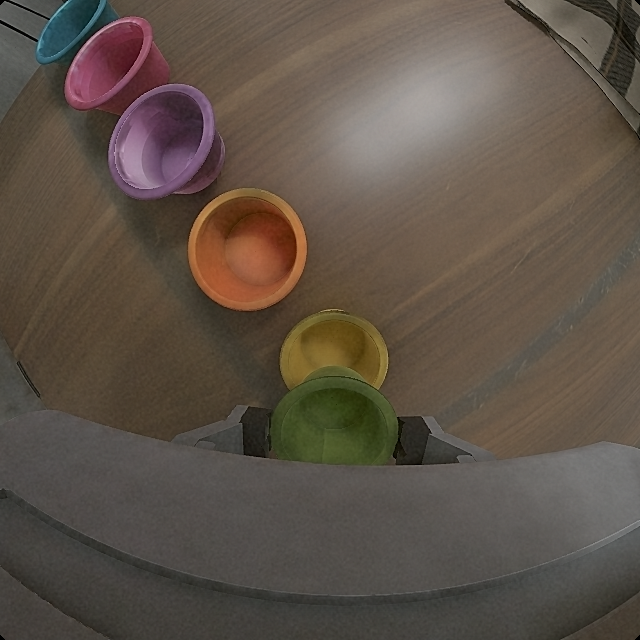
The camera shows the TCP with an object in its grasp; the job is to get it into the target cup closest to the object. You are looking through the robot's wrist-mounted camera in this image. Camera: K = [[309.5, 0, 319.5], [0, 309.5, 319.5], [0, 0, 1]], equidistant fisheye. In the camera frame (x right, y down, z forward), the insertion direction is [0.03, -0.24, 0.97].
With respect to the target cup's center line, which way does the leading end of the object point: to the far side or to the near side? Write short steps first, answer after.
If it were straight, the object would be seen about 29° from end-on
It's seen about 23° from end-on
Its rear end leans 29 - 23 = 6° to the near side, so its leading end points to the far side
Final answer: Far side
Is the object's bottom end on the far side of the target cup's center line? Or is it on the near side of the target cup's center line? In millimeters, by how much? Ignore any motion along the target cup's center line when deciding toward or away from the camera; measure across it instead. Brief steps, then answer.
Leading end at [334, 399], target cup at [334, 365]
Gap along the axis ≈ 9.3 mm
Pushed straight in, it lands at [333, 391]
Its miss has a component of 25.9 px to the far side
Scale that way ≈ 1.76 px/mm
Offset = 25.9 / 1.76 = 14.7 mm
Final answer: Far side, 14.7 mm
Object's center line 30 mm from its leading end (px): [334, 428]
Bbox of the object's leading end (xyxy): [297, 364, 371, 431]
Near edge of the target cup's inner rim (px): [332, 320]
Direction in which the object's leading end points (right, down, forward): [0.04, -0.15, 0.99]
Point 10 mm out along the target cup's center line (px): [334, 373]
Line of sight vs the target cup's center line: 23°
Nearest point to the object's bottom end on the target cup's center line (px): [334, 372]
